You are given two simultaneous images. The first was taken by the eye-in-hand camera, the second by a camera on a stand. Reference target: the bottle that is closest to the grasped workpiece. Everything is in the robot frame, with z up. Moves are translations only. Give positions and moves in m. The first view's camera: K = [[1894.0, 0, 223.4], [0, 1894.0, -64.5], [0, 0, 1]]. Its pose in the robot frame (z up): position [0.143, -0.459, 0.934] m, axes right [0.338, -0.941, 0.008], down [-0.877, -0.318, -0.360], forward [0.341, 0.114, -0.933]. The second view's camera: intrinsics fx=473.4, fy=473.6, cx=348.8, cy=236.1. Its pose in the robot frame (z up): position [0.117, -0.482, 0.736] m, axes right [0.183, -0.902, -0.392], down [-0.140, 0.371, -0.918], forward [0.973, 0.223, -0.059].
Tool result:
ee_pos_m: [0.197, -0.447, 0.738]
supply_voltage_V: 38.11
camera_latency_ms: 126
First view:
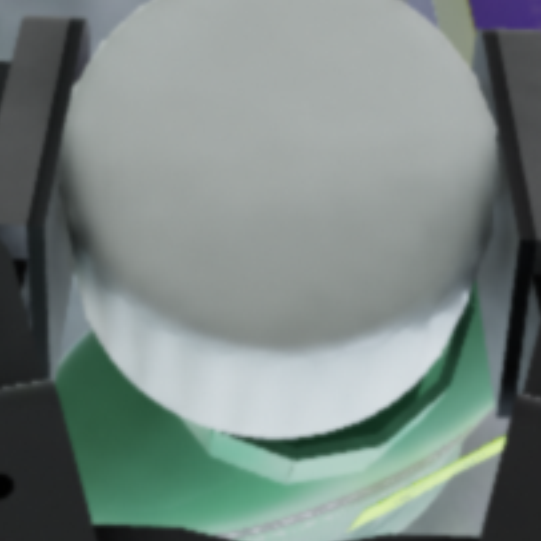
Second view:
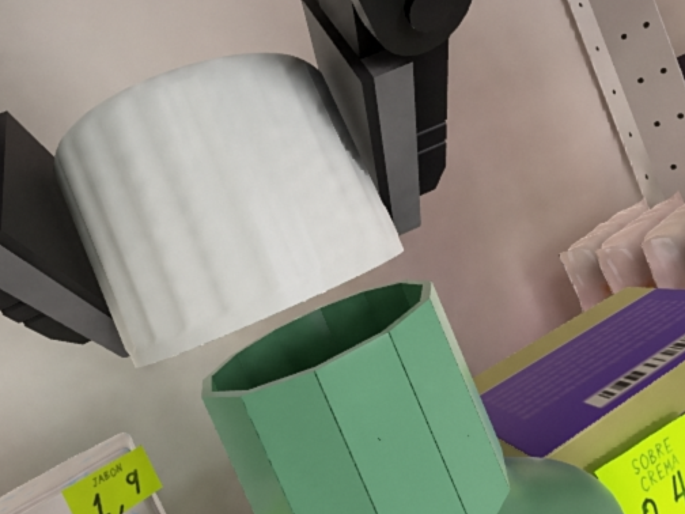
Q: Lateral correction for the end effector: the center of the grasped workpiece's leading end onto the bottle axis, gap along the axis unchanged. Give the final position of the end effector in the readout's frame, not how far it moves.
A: [0.195, -0.452, 0.738]

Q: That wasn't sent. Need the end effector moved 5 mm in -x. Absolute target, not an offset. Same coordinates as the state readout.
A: [0.192, -0.447, 0.738]
